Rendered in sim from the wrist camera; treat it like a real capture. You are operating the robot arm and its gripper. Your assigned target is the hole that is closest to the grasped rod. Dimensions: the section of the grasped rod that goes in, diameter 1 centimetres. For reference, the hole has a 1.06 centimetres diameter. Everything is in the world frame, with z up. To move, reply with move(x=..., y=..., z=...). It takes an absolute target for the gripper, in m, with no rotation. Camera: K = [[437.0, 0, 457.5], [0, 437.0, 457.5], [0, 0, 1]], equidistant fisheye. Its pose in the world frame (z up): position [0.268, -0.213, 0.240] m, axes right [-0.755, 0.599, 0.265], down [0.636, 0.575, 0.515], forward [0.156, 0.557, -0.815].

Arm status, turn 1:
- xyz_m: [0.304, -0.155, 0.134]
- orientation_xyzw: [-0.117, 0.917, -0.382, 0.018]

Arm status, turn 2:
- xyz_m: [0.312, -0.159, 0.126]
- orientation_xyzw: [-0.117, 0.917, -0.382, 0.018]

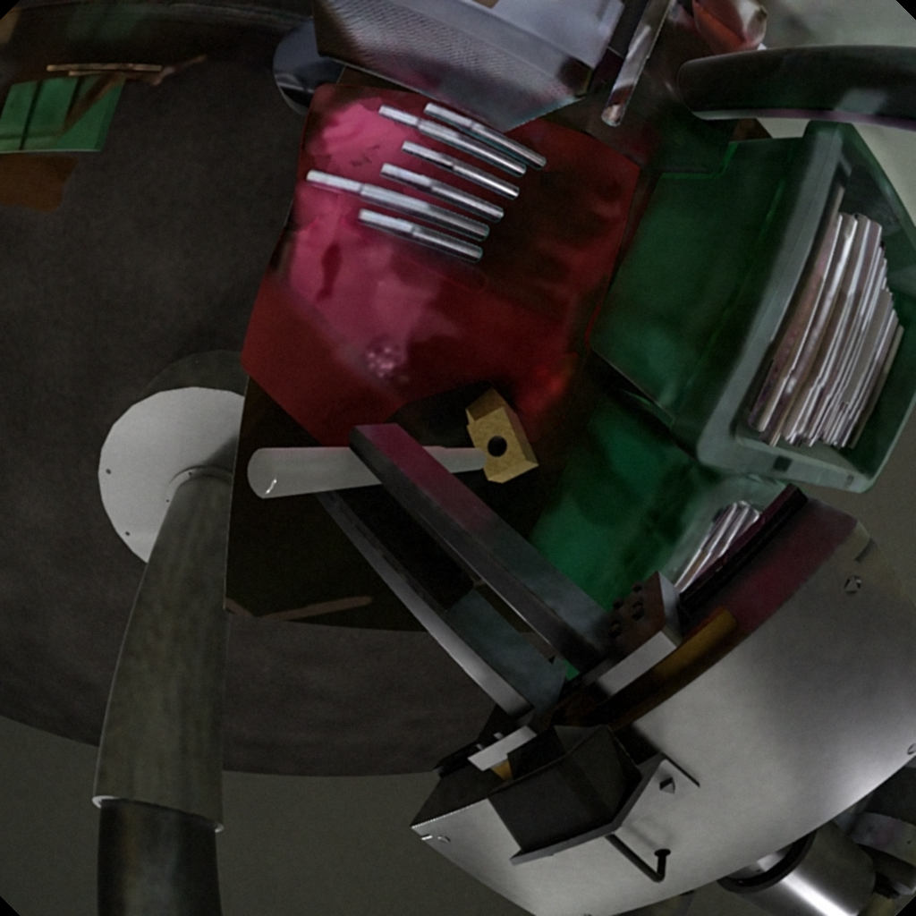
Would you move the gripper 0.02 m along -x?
move(x=0.292, y=-0.159, z=0.126)
